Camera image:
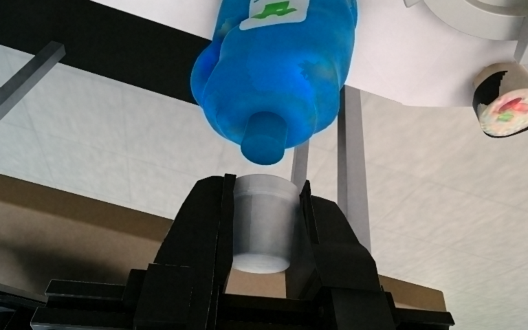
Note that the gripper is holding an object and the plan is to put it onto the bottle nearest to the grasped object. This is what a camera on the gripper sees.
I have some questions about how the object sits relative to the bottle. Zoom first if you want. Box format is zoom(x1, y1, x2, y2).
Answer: zoom(180, 90, 380, 290)
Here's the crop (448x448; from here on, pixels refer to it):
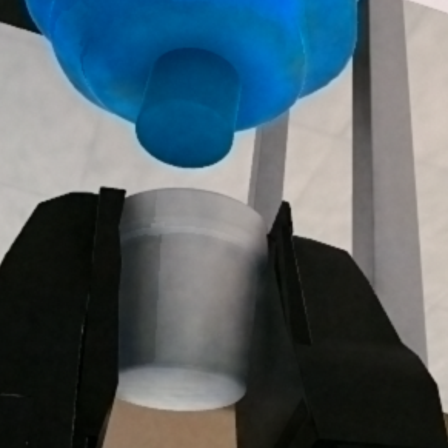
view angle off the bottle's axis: 48°
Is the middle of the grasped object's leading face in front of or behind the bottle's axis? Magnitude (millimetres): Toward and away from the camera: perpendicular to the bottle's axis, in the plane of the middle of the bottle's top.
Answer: behind, 5 mm
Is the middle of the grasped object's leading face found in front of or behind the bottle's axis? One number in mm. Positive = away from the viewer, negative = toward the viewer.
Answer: +5
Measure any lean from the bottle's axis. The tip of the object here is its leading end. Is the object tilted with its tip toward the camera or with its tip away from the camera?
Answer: It's tilted 6° with its tip toward the camera.
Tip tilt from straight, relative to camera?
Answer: 6° toward the camera.
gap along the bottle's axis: 13 mm
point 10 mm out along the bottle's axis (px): (173,187)
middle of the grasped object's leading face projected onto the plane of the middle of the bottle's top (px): (197,163)
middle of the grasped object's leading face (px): (184,230)
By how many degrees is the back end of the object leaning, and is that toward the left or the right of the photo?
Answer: 6°, toward the right.
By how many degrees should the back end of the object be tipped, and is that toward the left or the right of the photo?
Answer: 6°, toward the left.
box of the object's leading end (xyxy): [101, 185, 268, 268]
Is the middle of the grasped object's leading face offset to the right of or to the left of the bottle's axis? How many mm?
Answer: right, 3 mm
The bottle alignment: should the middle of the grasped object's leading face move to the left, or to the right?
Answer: left
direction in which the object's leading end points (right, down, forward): [0.05, -0.83, 0.56]
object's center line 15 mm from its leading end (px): (178,326)
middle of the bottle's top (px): (183,137)
